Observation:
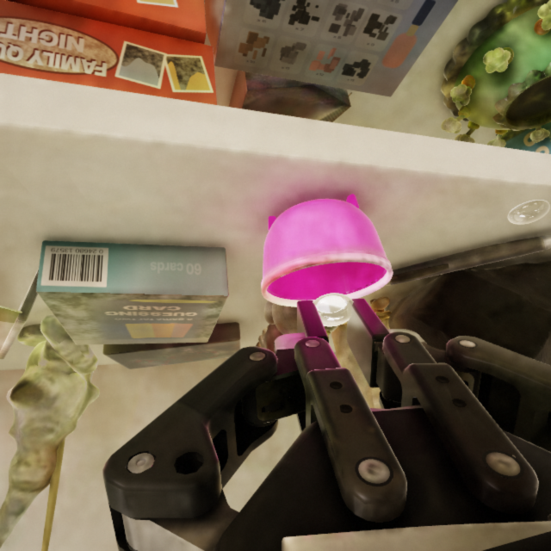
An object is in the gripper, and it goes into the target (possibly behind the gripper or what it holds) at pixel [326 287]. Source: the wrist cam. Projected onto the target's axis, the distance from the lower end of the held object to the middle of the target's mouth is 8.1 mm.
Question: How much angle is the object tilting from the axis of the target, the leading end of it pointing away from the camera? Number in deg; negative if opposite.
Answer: 20.9
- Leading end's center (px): [330, 304]
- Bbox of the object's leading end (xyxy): [309, 290, 352, 316]
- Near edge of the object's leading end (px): [328, 291]
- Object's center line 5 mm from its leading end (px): [332, 313]
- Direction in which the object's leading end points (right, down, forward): [-0.06, -0.74, 0.67]
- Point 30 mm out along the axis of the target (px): [337, 354]
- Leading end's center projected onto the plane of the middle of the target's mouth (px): [328, 287]
